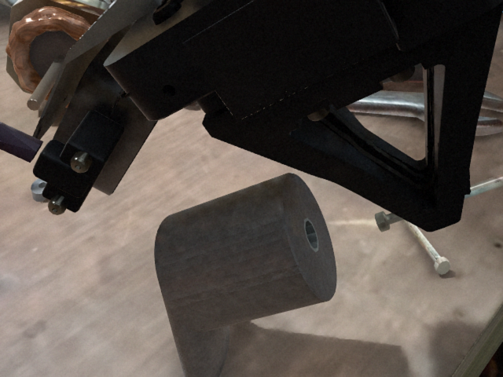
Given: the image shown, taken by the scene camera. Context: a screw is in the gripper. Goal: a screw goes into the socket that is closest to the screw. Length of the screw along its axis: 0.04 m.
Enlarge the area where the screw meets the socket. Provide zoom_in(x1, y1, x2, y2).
zoom_in(250, 140, 410, 300)
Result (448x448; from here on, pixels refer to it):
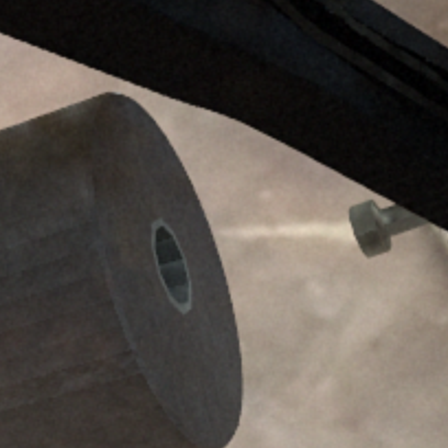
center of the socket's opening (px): (172, 265)
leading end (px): (358, 232)
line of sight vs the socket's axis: 73°
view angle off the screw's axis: 79°
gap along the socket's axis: 21.0 mm
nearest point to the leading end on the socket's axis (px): (342, 214)
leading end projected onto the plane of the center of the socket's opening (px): (192, 281)
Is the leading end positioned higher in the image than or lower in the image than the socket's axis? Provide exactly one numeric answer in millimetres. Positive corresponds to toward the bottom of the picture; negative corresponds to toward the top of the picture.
2.5
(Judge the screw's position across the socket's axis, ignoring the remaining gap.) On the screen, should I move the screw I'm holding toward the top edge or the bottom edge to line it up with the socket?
top
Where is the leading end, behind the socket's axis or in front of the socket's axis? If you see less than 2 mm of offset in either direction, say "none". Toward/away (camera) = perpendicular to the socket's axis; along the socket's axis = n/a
behind
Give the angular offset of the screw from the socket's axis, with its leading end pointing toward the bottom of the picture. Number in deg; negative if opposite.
3
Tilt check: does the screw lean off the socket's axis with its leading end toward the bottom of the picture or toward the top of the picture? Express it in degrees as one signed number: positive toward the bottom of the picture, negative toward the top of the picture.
3
